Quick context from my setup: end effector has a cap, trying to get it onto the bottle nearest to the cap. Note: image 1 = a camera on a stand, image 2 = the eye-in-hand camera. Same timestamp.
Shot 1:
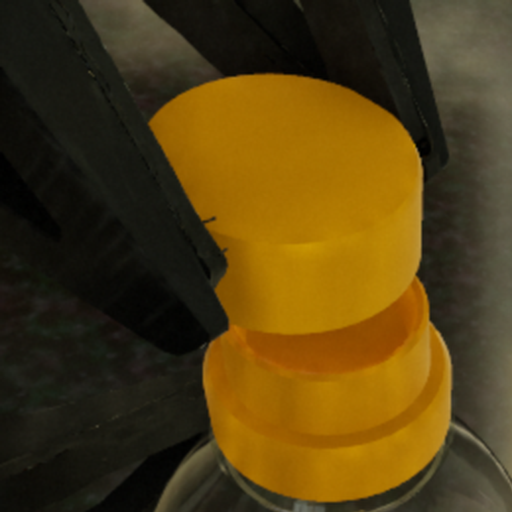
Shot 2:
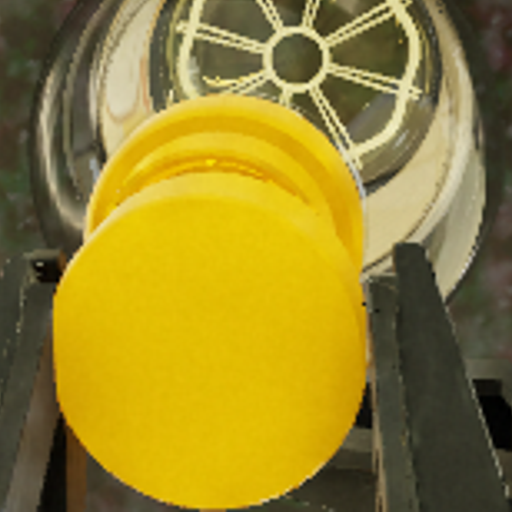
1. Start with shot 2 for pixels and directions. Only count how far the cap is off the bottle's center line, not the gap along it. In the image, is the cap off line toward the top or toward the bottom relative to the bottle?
Toward the bottom
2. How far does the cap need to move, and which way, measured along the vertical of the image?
3.3 mm toward the top
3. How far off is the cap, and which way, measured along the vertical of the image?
3.3 mm toward the bottom
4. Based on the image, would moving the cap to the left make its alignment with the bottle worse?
No
